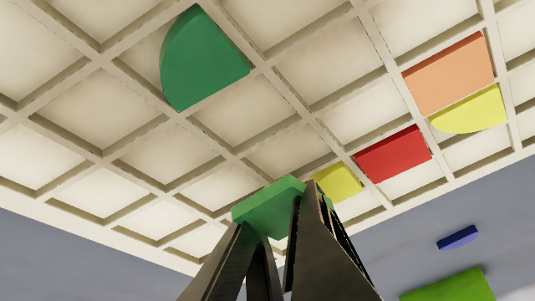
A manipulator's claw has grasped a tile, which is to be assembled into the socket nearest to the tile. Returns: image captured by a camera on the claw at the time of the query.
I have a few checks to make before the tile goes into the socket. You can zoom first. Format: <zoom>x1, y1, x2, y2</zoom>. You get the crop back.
<zoom>130, 71, 360, 301</zoom>
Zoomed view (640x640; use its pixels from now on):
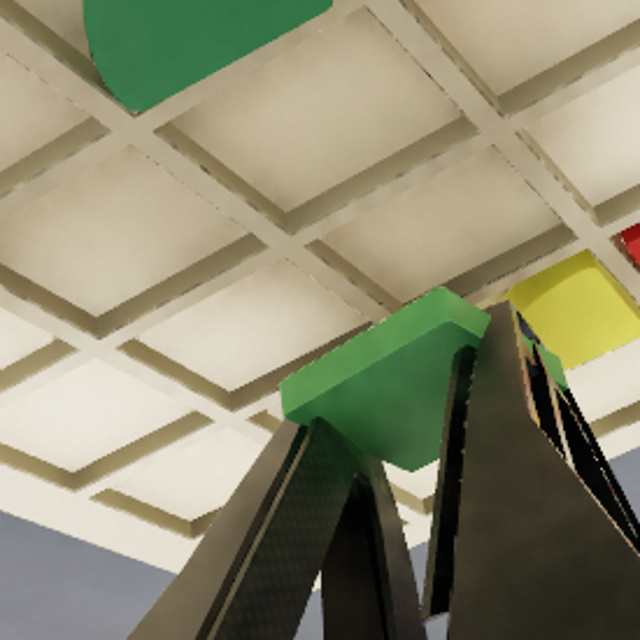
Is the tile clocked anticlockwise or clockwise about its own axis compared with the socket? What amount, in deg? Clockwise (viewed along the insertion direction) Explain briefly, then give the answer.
Across its leading end, its midline runs from (343, 413) to (504, 321)
Matched to the socket, that would run from (334, 408) to (512, 327)
So it's rolled about 9° anticlockwise
=> anticlockwise, 9°
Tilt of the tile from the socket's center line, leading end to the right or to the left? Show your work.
Leading end at (421, 368)
10 mm back along its center line: (436, 441)
If it were straight, that would be at (441, 441)
The difference has a component of 4.1 px to the left
At about 8.56 px/mm, that's 4.1 / 8.56 = 0.5 mm
Its tail end leans asin(0.5 / 10) = 3° that way, so its leading end points to the right
=> right
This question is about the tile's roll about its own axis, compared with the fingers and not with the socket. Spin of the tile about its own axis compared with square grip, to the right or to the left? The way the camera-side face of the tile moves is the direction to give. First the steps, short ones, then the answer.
Across its leading end, its midline runs from (343, 413) to (504, 321)
Square in the fingers, that would run from (333, 407) to (513, 328)
So it's rolled about 9° to the left
=> left
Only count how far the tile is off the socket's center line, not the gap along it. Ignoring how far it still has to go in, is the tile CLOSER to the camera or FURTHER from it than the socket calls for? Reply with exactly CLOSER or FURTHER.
FURTHER
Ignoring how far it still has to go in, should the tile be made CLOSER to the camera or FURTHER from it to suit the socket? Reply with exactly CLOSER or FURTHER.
CLOSER
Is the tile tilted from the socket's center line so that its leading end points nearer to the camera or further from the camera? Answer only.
further
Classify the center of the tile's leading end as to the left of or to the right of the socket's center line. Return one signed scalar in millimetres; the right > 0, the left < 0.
-7.4
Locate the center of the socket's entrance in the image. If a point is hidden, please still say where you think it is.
(446, 242)
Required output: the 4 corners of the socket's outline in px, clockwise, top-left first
(304, 245), (492, 145), (578, 238), (408, 324)
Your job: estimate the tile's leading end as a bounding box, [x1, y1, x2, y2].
[275, 282, 562, 441]
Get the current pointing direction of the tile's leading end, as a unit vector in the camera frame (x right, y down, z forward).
[-0.16, -0.78, 0.61]
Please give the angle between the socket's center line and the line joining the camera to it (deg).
56°
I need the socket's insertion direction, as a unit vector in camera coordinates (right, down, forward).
[-0.22, -0.79, 0.58]
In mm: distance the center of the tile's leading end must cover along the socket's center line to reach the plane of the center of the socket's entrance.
15.7 mm
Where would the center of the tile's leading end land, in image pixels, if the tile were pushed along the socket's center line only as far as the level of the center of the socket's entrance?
(392, 264)
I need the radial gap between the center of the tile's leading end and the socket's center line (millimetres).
7.5 mm
